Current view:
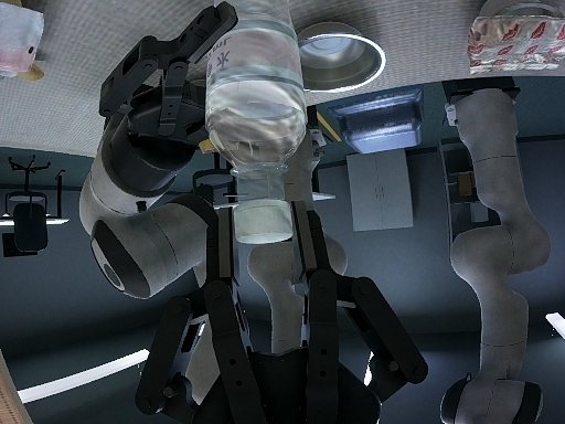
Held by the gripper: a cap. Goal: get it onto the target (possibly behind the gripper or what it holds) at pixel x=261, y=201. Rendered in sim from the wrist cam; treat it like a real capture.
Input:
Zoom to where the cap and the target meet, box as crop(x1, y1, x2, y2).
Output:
crop(210, 150, 330, 270)
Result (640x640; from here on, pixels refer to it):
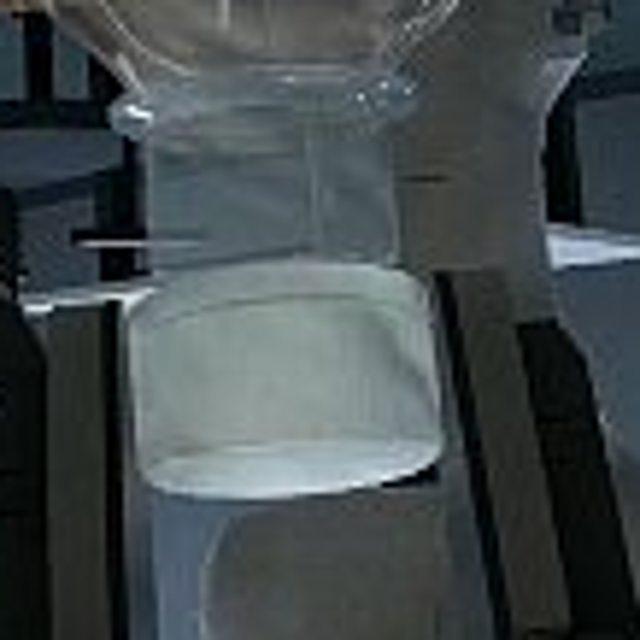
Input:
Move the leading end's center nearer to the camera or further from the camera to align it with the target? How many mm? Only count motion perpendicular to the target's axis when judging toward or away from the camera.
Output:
Hard to tell from this view: probably between 8 mm nearer and 20 mm further. A closer look or another angle would help.
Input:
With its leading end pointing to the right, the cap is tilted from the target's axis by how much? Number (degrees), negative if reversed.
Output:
0.0
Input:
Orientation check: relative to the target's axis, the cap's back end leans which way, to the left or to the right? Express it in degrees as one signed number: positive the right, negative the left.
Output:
0.0
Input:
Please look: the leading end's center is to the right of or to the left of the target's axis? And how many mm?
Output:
0 mm
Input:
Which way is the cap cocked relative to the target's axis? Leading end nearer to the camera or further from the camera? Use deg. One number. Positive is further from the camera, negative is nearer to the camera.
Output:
13.6
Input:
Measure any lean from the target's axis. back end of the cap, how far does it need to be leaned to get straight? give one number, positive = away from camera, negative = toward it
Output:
+13.6°
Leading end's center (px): (277, 311)
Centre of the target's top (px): (275, 272)
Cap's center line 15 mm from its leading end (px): (289, 459)
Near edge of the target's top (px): (274, 260)
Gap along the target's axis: 4 mm
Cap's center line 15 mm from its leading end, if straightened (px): (289, 461)
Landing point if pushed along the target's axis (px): (274, 273)
